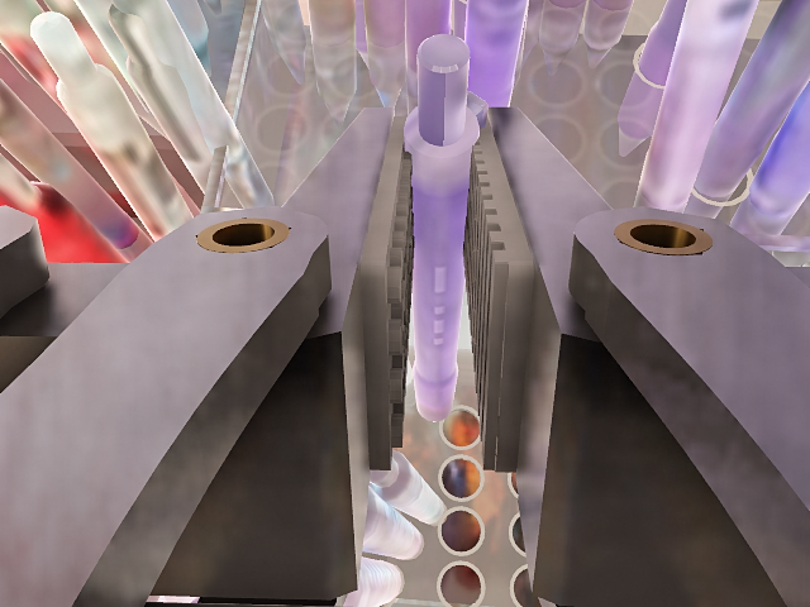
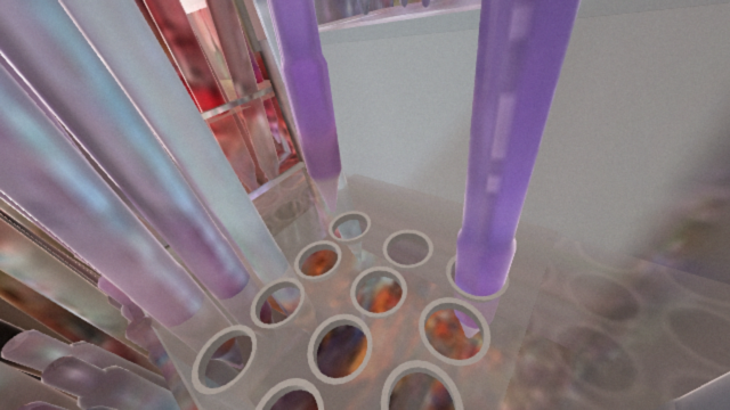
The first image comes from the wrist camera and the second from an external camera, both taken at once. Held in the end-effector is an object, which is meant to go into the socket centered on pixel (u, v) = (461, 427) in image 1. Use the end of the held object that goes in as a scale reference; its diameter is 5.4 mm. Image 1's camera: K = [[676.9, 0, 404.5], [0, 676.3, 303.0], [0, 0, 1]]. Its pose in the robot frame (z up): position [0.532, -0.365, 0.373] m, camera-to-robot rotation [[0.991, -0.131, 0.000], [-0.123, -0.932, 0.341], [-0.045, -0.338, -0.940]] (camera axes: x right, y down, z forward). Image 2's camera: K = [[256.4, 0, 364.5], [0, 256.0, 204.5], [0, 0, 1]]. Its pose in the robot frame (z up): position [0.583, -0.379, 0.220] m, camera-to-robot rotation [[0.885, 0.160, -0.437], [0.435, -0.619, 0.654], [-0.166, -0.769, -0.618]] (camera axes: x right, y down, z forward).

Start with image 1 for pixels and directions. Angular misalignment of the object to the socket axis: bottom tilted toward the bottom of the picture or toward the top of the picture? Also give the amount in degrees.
Down, 6°
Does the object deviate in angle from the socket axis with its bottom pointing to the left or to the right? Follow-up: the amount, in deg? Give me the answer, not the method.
Left, 1°
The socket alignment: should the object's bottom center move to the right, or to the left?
Right
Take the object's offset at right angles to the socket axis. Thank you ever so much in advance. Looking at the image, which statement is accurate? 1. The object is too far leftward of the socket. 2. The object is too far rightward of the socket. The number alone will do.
1
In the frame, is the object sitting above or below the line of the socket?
Above
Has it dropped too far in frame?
No
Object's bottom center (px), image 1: (434, 420)
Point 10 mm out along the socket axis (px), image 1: (462, 421)
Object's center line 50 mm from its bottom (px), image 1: (435, 360)
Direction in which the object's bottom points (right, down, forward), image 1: [0.03, 0.44, 0.90]
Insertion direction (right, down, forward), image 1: [0.04, 0.34, 0.94]
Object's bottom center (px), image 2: (333, 212)
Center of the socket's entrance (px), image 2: (349, 225)
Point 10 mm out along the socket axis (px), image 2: (342, 200)
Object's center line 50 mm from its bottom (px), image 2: (297, 36)
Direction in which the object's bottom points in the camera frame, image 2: [0.10, 0.83, 0.55]
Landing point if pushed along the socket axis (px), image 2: (334, 214)
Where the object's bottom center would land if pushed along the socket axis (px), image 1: (434, 420)
